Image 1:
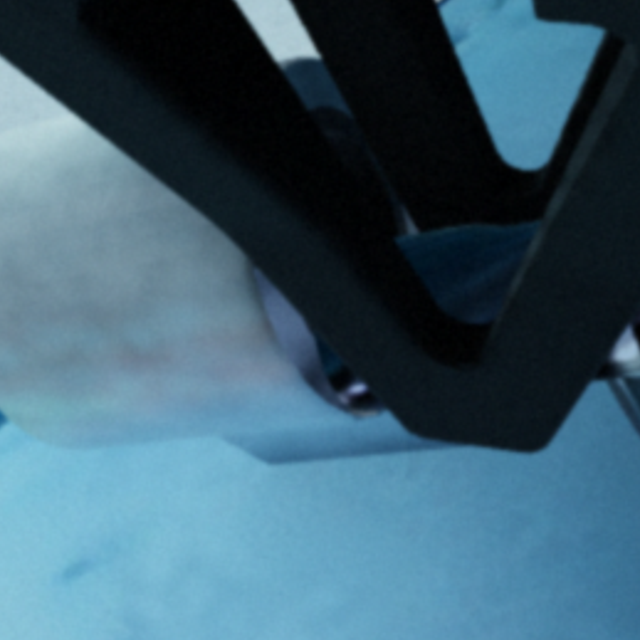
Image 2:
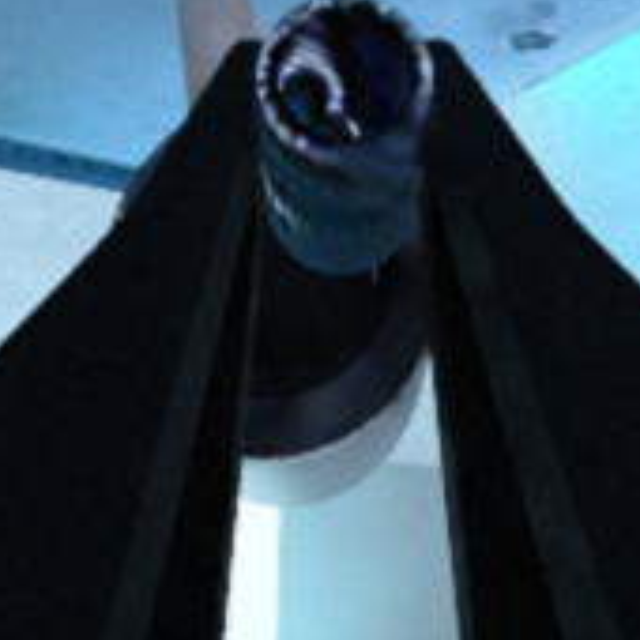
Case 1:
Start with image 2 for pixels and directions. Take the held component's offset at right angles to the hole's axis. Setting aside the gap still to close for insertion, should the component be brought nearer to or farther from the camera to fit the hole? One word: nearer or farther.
nearer

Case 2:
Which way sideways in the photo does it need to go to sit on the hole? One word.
left

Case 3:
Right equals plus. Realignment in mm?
-8.3 mm

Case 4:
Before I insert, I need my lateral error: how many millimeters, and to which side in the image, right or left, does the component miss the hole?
8.3 mm, right
